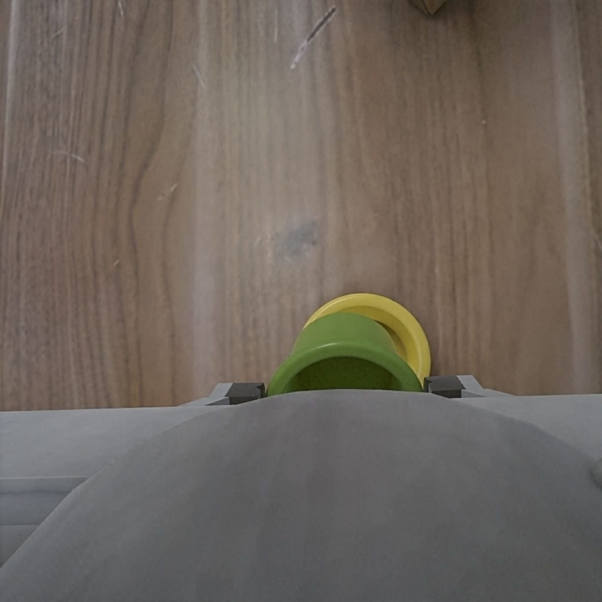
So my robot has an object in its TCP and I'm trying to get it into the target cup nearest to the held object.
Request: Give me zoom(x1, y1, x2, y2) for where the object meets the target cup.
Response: zoom(220, 230, 450, 460)
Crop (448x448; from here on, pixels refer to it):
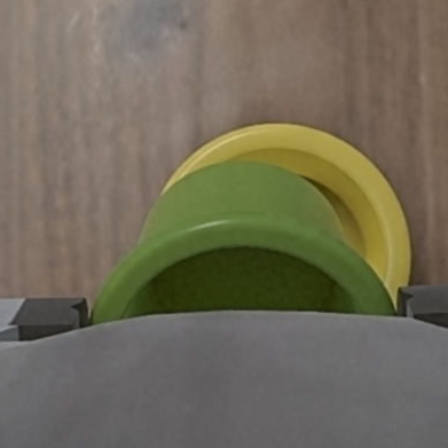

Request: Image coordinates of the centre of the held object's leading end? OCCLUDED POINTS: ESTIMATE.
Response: (242,253)

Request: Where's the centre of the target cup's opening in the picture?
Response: (276,253)

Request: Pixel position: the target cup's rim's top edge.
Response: (275,147)

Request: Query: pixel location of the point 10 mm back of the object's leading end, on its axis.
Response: (242,279)

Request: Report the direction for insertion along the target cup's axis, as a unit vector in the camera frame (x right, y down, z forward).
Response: [0.13, 0.12, 0.98]

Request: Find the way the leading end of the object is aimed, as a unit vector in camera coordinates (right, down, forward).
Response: [0.06, -0.38, 0.92]

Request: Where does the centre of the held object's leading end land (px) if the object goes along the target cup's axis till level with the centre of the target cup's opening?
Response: (247,255)

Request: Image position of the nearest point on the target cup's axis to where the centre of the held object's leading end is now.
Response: (273,251)

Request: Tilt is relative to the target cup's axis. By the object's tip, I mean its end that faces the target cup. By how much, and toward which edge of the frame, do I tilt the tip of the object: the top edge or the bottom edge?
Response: 30° toward the bottom edge

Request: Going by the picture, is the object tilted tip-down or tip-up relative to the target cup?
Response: tip-up

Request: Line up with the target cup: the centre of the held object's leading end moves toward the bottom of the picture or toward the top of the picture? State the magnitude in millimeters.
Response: 0 mm

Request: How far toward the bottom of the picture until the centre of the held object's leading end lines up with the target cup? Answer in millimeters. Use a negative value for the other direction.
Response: 0

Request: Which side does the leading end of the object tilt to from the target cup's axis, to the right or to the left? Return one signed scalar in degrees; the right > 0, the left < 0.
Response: -3

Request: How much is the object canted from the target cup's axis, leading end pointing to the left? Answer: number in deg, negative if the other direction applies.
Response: 3
